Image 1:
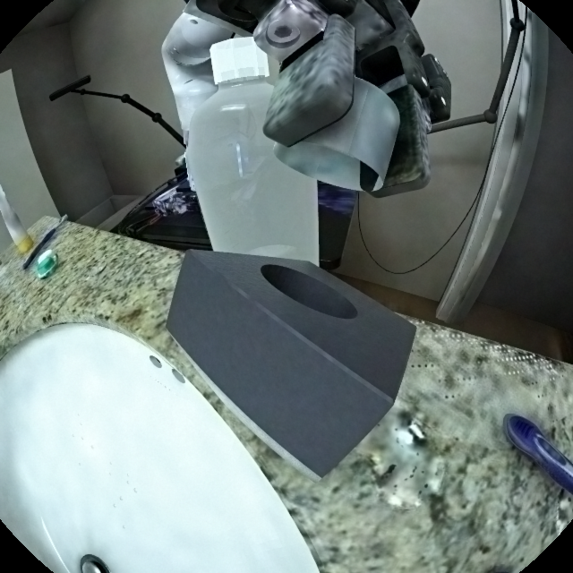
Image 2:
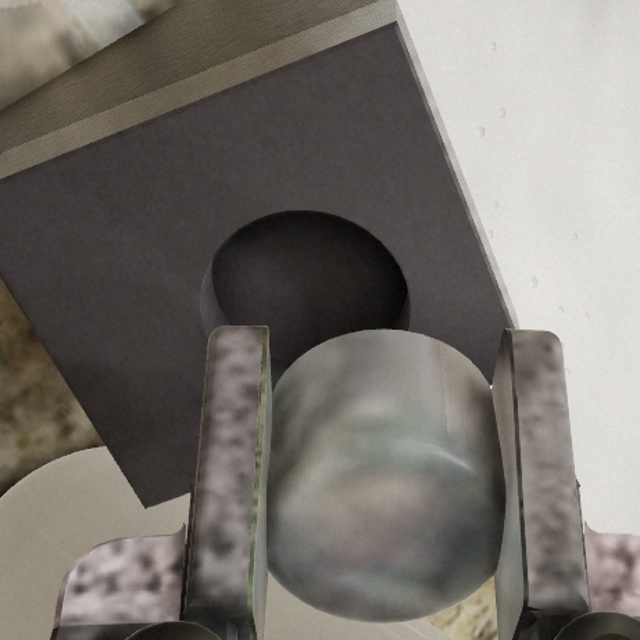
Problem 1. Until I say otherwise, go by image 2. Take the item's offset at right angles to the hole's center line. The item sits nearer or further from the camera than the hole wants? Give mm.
Further, 1 mm.
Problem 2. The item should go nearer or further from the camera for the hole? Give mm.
Nearer, 1 mm.
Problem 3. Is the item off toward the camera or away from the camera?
away from the camera
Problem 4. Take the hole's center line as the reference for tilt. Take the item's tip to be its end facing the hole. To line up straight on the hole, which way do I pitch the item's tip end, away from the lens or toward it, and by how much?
Away from the lens, 9°
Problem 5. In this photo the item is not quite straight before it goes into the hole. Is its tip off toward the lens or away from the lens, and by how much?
Toward the lens, 9°
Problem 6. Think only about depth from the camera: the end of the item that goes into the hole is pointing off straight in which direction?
Toward the camera
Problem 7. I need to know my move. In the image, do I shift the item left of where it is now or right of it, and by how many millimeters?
Left of it, 12 mm
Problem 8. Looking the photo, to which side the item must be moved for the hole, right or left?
Left
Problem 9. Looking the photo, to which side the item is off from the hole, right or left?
Right
